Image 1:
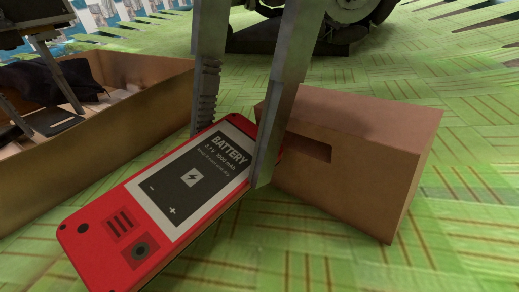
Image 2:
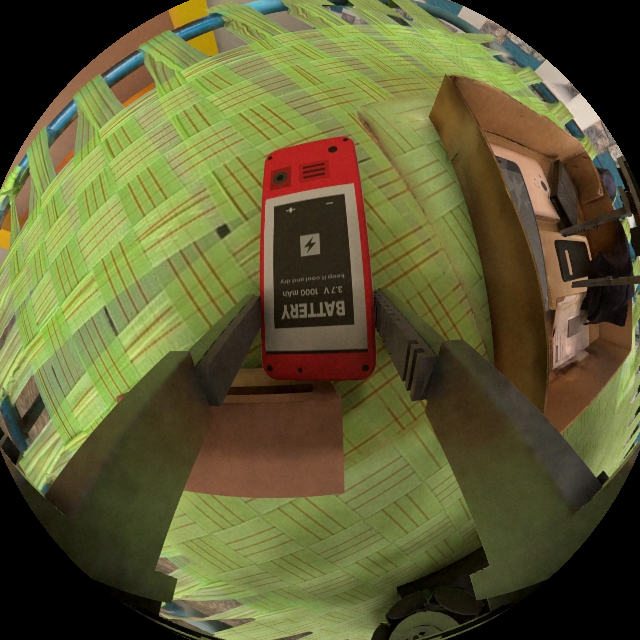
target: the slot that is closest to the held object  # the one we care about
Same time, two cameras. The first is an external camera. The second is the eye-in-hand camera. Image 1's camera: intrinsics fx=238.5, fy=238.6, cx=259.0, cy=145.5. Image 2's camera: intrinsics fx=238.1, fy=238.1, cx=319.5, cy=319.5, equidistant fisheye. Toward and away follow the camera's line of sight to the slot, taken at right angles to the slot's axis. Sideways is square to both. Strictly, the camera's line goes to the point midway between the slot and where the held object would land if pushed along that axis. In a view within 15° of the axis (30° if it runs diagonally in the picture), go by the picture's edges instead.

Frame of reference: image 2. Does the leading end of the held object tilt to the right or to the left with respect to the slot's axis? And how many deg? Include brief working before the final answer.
Leading end at [319, 378]
50 mm back along its center line: [314, 257]
If it were straight, that would be at [312, 255]
The difference has a component of 2.4 px to the right
At about 2.4 px/mm, that's 2.4 / 2.4 = 1.0 mm
Its tail end leans asin(1.0 / 50) = 1° that way, so its leading end points to the left
So: Left, 1 deg

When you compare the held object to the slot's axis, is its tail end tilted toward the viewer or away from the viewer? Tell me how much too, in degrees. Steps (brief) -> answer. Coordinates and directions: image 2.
Leading end at [319, 378]
50 mm back along its center line: [314, 257]
If it were straight, that would be at [312, 255]
The difference has a component of 1.7 px away from the viewer
At about 0.73 px/mm, that's 1.7 / 0.73 = 2.3 mm
Its tail end leans asin(2.3 / 50) = 3° that way, so its leading end points toward the viewer
So: Away, 3 deg

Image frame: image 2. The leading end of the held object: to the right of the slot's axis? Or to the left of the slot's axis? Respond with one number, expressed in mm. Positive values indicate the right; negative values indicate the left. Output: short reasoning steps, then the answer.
Leading end at [319, 378], slot at [256, 390]
Gap along the axis ≈ 3.6 mm
Pushed straight in, it lands at [320, 387]
Its miss has a component of 64.3 px to the right
Scale that way ≈ 2.45 px/mm
Offset = 64.3 / 2.45 = 26.2 mm
So: 26.2

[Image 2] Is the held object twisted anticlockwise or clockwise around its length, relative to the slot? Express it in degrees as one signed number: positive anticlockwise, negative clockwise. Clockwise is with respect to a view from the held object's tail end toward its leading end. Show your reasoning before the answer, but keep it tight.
Across its leading end, its midline runs from [274, 377] to [369, 377]
Matched to the slot, that would run from [269, 380] to [367, 374]
So it's rolled about 19° clockwise
So: -19

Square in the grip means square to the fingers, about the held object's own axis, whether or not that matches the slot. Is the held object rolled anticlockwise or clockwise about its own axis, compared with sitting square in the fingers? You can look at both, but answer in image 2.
Clockwise
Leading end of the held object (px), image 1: [259, 132]
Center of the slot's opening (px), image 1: [295, 142]
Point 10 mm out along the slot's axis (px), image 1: [285, 150]
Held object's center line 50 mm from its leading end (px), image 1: [198, 179]
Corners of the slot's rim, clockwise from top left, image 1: [265, 123], [332, 145], [331, 164], [267, 139]
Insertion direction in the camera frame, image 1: [0.66, -0.51, 0.56]
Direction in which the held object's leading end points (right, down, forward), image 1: [0.66, -0.54, 0.52]
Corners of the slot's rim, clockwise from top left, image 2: [198, 394], [209, 386], [312, 383], [313, 391]
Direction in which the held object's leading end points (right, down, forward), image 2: [0.04, 1.00, -0.06]
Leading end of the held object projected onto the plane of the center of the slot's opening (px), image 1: [263, 130]

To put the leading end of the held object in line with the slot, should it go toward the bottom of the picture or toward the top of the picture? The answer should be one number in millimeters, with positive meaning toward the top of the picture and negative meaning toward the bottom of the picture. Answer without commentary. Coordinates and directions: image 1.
-18.8

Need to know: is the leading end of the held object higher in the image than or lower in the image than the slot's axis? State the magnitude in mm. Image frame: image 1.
Higher, 18.8 mm
